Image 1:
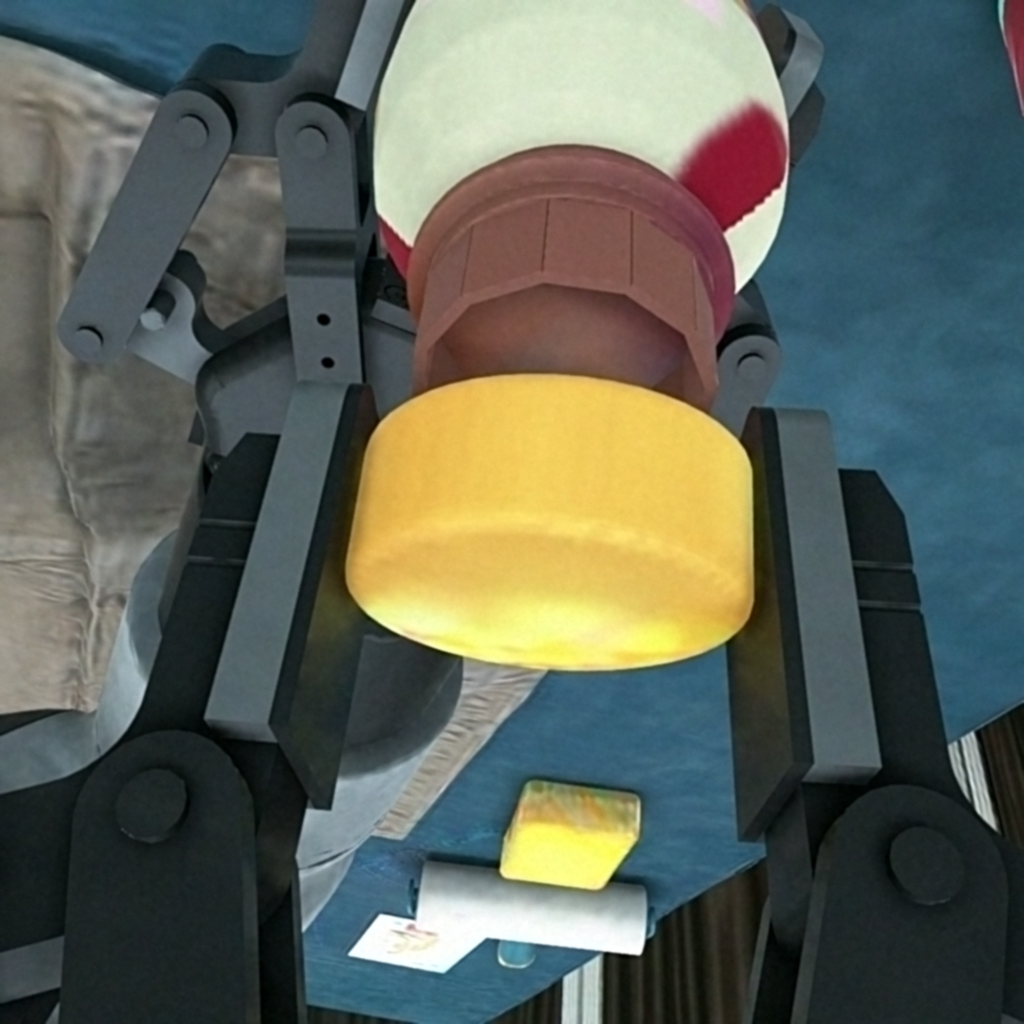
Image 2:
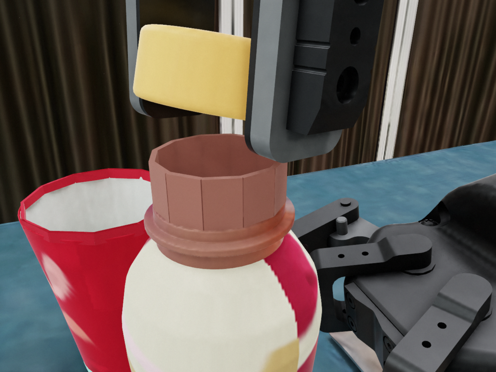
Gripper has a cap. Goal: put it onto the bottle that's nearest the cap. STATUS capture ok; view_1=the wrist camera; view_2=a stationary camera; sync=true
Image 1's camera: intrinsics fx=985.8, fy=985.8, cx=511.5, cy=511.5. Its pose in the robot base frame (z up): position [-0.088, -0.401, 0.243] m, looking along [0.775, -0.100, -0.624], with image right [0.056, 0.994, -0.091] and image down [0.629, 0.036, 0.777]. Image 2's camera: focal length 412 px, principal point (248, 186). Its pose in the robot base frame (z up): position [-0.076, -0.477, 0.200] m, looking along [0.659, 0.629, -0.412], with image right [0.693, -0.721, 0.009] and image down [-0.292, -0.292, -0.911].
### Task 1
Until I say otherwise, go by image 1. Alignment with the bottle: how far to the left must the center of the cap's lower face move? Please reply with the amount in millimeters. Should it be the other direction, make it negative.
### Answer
0.5
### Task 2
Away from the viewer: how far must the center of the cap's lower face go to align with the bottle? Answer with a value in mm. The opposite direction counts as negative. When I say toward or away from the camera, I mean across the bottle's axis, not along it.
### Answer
0.4
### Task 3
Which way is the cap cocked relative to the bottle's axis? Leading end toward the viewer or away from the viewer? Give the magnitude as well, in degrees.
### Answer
14.1° toward
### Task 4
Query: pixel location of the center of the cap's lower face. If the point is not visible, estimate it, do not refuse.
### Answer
(560, 463)
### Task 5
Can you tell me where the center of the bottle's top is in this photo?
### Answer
(561, 399)
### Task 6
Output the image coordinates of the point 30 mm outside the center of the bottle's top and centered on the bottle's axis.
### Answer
(541, 635)
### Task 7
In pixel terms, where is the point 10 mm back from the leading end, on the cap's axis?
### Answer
(554, 554)
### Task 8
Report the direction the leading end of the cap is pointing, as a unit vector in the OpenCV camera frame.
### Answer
[0.08, -0.91, 0.42]
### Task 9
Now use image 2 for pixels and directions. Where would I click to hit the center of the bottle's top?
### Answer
(218, 152)
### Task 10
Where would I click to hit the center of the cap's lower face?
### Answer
(215, 112)
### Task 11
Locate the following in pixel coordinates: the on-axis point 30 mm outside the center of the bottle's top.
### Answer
(216, 18)
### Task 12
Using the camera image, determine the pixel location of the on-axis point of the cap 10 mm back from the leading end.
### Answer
(222, 68)
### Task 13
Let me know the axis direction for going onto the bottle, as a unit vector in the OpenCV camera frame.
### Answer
[-0.01, 0.91, 0.41]
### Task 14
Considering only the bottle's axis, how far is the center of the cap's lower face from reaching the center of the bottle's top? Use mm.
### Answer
9.7 mm
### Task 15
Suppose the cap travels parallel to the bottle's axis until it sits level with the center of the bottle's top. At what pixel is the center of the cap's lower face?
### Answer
(216, 152)
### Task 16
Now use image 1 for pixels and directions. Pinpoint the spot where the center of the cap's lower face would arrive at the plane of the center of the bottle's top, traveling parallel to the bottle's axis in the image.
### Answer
(565, 396)
